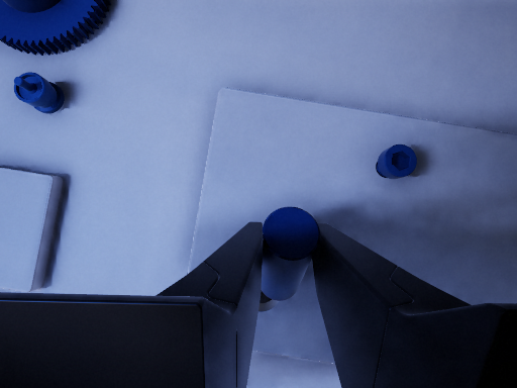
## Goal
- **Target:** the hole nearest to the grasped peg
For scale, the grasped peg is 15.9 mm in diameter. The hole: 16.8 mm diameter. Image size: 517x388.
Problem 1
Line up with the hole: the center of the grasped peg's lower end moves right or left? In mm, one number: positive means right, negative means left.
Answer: -6.8

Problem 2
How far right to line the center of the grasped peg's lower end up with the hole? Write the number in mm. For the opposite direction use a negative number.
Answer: -6.8

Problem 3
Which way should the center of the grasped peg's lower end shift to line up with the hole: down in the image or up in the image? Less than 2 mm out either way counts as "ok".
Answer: Down

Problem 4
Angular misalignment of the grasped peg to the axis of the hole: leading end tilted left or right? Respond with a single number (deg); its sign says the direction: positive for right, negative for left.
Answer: -1

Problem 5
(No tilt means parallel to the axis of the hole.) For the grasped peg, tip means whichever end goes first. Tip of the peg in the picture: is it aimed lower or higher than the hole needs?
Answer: lower
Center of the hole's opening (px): [261, 290]
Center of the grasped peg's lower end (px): [278, 280]
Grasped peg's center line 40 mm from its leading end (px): [288, 243]
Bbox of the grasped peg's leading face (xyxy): [258, 260, 299, 301]
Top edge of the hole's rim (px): [261, 269]
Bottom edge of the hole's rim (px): [261, 311]
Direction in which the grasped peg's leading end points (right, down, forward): [-0.02, 0.48, 0.88]

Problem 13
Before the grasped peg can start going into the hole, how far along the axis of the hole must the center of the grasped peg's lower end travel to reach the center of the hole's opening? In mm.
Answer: Unclear from nearly end-on: probably 1 to 18 mm. A side view would settle it.
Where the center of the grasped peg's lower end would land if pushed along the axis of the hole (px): [277, 277]
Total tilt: 25°
